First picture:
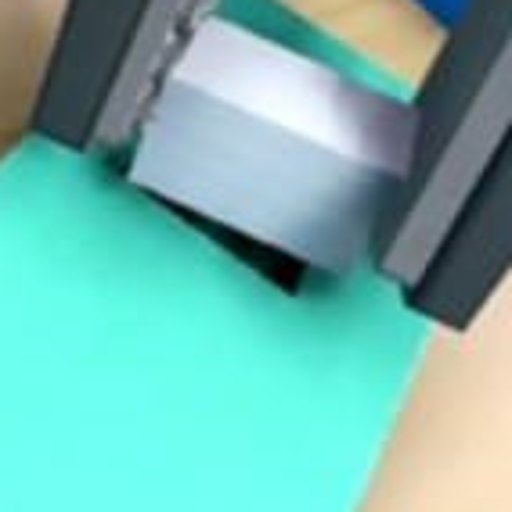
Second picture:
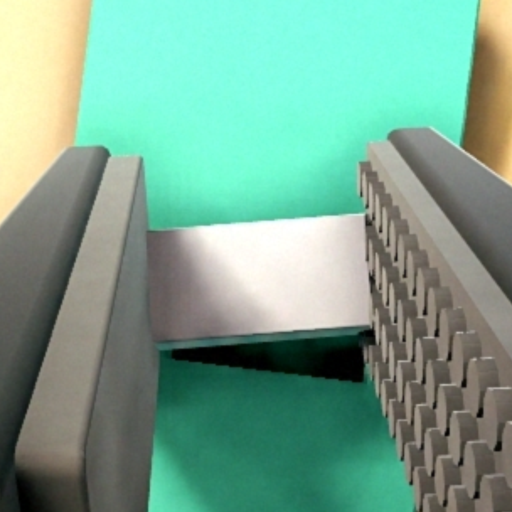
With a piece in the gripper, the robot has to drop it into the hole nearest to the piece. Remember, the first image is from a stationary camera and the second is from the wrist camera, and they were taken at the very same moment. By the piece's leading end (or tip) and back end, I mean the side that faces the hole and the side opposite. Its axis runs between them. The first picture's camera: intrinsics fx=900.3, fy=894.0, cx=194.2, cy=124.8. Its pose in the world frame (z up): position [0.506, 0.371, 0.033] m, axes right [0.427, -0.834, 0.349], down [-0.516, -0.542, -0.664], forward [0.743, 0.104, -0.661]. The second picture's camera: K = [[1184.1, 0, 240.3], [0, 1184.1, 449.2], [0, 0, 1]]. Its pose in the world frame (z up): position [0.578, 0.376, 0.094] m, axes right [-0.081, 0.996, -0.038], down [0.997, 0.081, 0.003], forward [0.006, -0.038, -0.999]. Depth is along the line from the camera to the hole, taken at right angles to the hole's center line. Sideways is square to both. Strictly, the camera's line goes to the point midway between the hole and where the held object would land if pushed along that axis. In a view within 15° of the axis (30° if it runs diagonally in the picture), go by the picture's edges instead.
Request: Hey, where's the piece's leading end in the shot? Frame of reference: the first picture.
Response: (249, 191)

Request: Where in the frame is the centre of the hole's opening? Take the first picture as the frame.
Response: (223, 195)

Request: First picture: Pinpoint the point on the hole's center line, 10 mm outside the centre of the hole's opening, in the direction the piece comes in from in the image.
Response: (267, 124)

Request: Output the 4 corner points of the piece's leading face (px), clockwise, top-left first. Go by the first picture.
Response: (162, 112), (361, 202), (345, 278), (126, 178)

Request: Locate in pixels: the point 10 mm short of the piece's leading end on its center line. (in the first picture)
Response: (293, 109)

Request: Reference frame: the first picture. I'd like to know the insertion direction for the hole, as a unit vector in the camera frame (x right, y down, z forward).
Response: [-0.35, 0.66, 0.66]

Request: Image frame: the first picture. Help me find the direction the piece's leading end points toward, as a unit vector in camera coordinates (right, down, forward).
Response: [-0.31, 0.71, 0.63]

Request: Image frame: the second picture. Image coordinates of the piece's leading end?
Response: (254, 291)

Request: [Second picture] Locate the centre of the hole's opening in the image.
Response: (271, 317)

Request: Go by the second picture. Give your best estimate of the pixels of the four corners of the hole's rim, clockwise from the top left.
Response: (176, 252), (380, 277), (366, 383), (163, 358)

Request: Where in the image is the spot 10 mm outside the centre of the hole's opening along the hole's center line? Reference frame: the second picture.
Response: (270, 306)

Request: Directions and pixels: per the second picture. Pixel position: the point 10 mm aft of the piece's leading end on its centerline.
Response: (257, 280)

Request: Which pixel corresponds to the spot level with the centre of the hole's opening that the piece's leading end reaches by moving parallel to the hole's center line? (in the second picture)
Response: (255, 296)

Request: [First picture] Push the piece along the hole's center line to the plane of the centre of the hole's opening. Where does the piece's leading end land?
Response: (231, 219)

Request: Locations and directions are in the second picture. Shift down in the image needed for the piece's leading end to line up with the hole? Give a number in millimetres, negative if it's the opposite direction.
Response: 2

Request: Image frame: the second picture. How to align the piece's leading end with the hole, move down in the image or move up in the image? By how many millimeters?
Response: down, 2 mm

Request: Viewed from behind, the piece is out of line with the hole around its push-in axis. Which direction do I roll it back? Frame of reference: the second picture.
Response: Clockwise

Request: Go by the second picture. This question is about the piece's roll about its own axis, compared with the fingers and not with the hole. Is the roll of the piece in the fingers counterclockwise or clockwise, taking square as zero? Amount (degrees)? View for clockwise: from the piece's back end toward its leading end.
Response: counterclockwise, 1 deg

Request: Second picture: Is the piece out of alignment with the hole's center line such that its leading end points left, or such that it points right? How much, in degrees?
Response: left, 3 deg

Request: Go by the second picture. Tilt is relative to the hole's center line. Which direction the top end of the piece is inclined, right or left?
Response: It is inclined to the right.

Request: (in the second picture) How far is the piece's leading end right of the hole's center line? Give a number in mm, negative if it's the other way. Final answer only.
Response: -2

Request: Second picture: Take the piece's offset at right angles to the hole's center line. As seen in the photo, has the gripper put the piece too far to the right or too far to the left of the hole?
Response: It has put it too far to the left.
